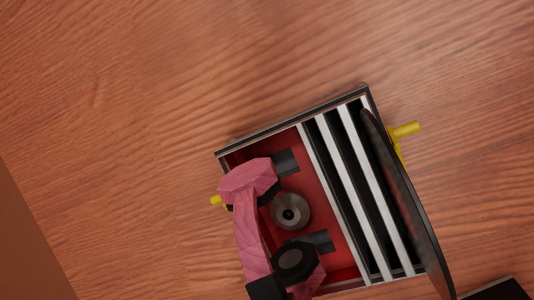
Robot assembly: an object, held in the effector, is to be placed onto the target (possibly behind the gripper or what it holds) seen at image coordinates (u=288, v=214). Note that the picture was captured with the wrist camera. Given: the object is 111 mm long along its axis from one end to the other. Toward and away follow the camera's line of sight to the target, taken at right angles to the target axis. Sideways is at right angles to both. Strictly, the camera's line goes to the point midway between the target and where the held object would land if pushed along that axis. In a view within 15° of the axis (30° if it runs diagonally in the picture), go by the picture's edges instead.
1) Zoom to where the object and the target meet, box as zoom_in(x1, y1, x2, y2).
zoom_in(160, 70, 350, 260)
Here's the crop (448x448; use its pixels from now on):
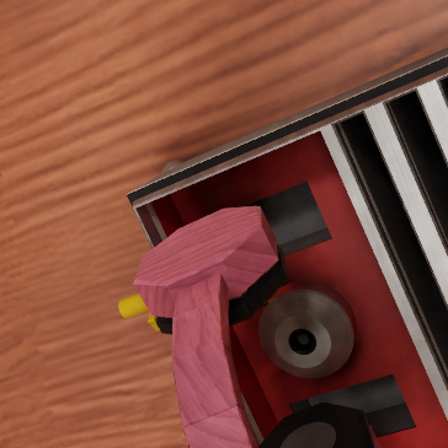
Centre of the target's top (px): (302, 341)
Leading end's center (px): (266, 340)
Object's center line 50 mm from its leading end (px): (272, 426)
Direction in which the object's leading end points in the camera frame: [-0.01, -0.31, 0.95]
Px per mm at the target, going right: 2.6
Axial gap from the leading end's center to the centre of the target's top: 12.5 mm
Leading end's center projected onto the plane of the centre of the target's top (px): (274, 326)

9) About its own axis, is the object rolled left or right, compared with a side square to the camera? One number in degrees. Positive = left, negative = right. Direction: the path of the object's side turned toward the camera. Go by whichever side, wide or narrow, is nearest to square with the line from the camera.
22

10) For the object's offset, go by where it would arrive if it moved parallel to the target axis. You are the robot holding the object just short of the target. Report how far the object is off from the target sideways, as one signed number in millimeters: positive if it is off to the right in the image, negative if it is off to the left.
-12.4 mm

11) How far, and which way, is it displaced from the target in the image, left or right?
12.4 mm left
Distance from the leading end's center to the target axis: 12.4 mm
